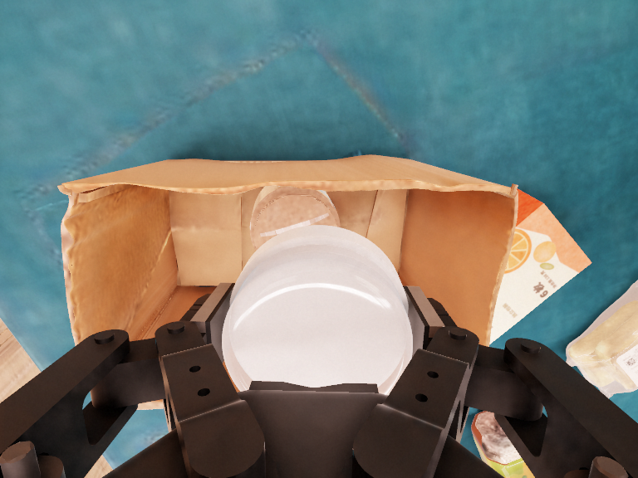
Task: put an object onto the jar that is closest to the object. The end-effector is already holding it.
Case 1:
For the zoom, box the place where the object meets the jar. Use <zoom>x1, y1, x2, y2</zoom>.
<zoom>170, 130, 470, 430</zoom>
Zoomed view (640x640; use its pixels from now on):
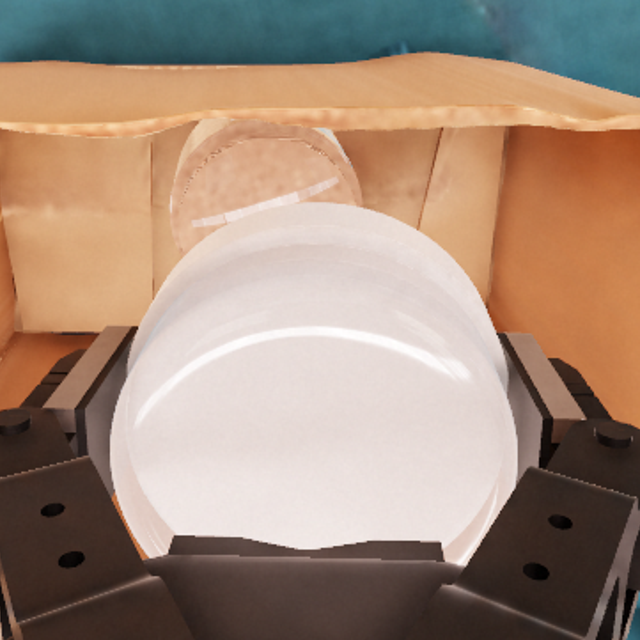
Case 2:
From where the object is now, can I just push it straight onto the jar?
No. Swing the object's tail end 8° to the right and 3° away from the viewer, pivoting on its leading end. Move the object 5.8 mm to the left and 8.7 mm away from the viewer. Then slide it straight on.
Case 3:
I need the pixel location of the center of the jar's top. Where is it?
(269, 228)
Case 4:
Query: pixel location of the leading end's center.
(318, 370)
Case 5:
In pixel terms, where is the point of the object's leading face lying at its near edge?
(290, 203)
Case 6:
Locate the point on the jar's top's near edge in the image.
(253, 140)
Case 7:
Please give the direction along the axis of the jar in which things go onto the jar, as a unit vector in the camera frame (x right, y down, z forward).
[-0.11, -0.35, 0.93]
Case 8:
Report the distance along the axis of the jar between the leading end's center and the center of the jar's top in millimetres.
110.1 mm
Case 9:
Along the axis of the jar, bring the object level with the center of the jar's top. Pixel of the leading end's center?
(282, 201)
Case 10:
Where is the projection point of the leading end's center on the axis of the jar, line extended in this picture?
(296, 412)
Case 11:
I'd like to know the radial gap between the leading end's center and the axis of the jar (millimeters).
10.4 mm
